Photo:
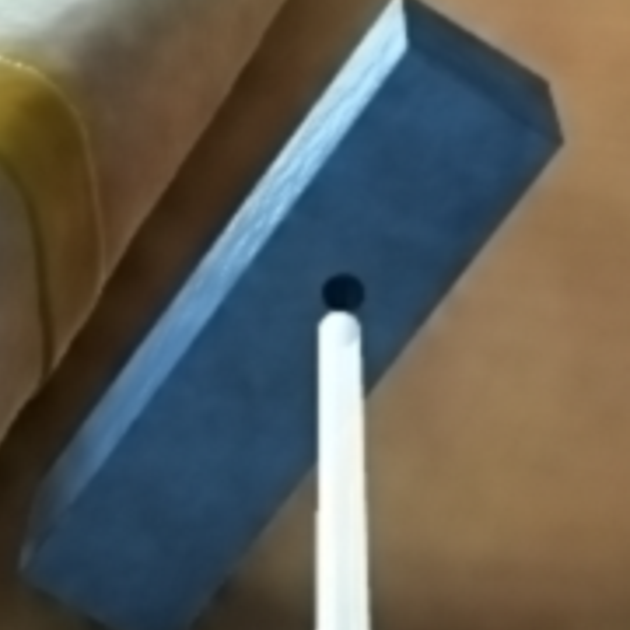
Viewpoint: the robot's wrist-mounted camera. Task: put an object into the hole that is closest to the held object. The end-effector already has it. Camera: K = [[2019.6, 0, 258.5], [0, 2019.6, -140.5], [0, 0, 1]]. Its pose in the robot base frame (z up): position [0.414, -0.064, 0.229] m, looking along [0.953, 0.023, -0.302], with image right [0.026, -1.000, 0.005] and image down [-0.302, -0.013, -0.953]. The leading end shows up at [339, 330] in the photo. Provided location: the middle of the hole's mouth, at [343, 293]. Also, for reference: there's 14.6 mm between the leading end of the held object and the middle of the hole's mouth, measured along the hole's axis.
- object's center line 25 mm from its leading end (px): [340, 425]
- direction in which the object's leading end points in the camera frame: [0.03, -0.29, 0.96]
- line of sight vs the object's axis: 30 deg
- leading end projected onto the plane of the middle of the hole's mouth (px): [338, 279]

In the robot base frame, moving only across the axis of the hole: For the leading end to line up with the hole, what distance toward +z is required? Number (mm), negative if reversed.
-2.3

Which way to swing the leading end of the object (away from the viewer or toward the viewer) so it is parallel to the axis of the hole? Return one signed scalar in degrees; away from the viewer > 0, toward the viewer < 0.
-1

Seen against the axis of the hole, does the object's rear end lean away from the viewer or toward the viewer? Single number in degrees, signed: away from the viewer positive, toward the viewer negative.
-1

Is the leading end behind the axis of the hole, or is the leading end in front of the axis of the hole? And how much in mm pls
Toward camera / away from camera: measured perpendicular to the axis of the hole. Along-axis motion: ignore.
2.3 mm in front

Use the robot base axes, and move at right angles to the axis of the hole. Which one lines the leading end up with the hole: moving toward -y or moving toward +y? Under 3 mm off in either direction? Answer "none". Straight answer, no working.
none

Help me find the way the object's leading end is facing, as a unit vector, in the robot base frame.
[1.00, -0.01, -0.02]

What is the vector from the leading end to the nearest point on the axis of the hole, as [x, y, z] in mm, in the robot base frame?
[0.0, -0.8, -2.3]

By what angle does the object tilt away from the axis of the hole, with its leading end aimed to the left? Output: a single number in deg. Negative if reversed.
0

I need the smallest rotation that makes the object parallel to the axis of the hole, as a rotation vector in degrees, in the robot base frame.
[0, -1, 0]
